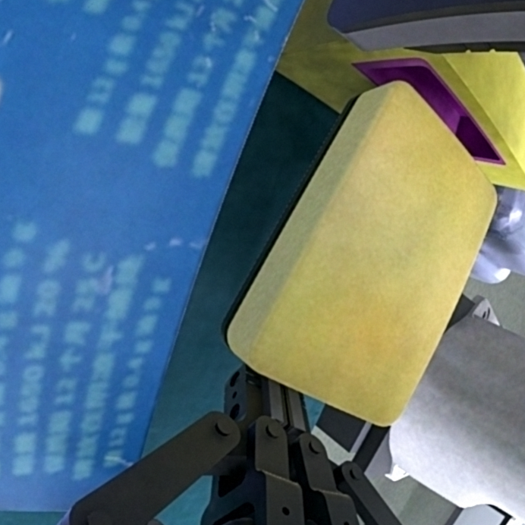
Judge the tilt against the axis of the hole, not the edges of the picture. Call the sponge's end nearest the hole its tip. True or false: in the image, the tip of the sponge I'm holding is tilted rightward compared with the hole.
True
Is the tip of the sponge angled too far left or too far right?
Too far right
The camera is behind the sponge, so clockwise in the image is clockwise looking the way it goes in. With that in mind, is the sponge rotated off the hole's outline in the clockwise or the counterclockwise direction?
It's rotated off in the counterclockwise direction.
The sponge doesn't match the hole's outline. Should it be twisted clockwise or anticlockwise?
clockwise
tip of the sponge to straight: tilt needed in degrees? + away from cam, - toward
-14°
